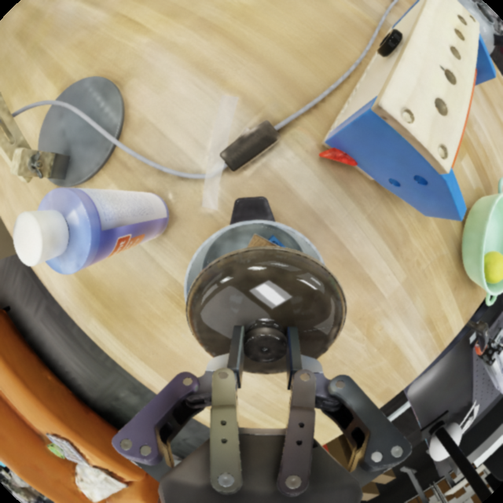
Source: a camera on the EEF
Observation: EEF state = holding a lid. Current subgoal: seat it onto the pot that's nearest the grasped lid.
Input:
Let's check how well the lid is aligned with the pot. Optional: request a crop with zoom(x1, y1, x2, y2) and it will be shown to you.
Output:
zoom(90, 180, 340, 430)
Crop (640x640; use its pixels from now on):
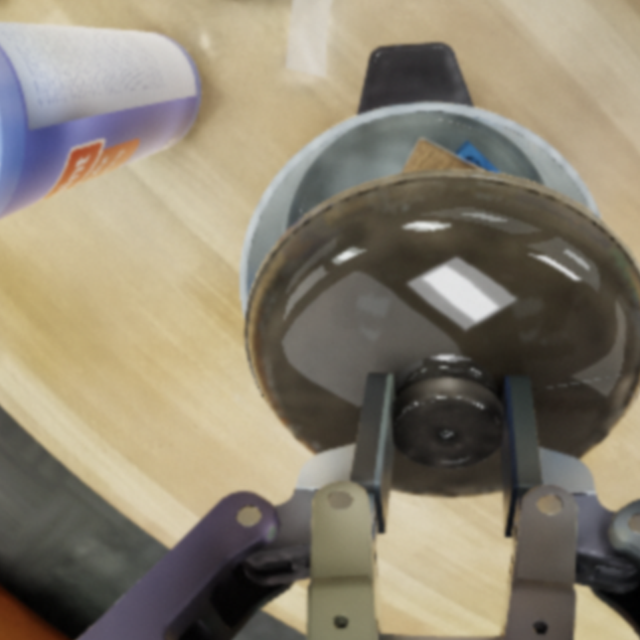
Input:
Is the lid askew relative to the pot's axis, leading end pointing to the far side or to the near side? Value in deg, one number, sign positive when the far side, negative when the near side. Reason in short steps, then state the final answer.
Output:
If it were straight, the lid would be seen about 29° from end-on
It's seen about 41° from end-on
Its back end leans 41 - 29 = 12° to the far side, so its leading end points to the near side
Answer: -12
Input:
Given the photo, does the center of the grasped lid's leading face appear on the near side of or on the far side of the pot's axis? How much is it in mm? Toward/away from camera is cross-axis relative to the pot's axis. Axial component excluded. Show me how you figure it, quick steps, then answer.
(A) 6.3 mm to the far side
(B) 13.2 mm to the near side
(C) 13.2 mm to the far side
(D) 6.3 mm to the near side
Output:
Leading end at (450, 358), pot at (427, 295)
Gap along the axis ≈ 20.5 mm
Pushed straight on, it lands at (445, 329)
Its miss has a component of 36.5 px to the far side
Scale that way ≈ 2.76 px/mm
Offset = 36.5 / 2.76 = 13.2 mm
Answer: C
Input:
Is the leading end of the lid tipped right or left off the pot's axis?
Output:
right
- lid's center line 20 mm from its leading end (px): (449, 405)
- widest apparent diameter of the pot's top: 374 px
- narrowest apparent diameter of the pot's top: 345 px
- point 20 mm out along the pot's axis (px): (429, 320)
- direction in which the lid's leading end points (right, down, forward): [0.06, -0.41, 0.91]
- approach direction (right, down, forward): [-0.02, -0.20, 0.98]
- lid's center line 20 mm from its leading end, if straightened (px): (456, 392)
